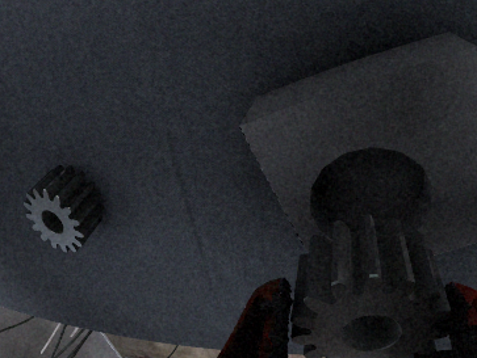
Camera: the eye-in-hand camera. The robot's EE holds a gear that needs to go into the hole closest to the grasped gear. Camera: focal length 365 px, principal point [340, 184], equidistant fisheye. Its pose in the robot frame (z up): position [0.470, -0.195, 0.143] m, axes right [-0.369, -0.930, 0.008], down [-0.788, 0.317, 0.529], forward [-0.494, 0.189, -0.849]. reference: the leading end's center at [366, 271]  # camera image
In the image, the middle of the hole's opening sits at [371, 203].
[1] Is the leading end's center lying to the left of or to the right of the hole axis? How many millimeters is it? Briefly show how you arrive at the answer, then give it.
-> Leading end at [366, 271], hole at [371, 203]
Gap along the axis ≈ 30.5 mm
Pushed straight in, it lands at [361, 213]
Its miss has a component of 11.7 px to the left
Scale that way ≈ 2.68 px/mm
Offset = 11.7 / 2.68 = 4.4 mm
Answer: left, 4.4 mm
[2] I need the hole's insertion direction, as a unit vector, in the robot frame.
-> [0.00, 0.00, -1.00]
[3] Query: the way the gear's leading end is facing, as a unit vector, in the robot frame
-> [-0.06, 0.02, -1.00]
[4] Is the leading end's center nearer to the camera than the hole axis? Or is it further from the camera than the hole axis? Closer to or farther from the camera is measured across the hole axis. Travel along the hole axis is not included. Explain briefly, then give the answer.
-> Leading end at [366, 271], hole at [371, 203]
Gap along the axis ≈ 30.5 mm
Pushed straight in, it lands at [361, 213]
Its miss has a component of 8.2 px further from the camera
Scale that way ≈ 2.17 px/mm
Offset = 8.2 / 2.17 = 3.8 mm
Answer: further
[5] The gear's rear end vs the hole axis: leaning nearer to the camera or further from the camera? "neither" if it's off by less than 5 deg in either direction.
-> neither
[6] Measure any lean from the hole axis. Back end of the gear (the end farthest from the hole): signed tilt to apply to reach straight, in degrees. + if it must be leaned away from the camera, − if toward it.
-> 4°
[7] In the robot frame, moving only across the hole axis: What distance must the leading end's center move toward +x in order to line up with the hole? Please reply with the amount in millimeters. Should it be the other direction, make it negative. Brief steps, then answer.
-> Move to the right ≈ 4.4 mm, along [-0.24, -0.97, 0.00]
Move further from the camera ≈ -3.8 mm, along [-0.97, 0.24, 0.00]
x: 4.4 × -0.24 + -3.8 × -0.97 = 2.6 mm
Answer: 2.6
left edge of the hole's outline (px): [310, 210]
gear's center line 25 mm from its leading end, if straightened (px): [371, 337]
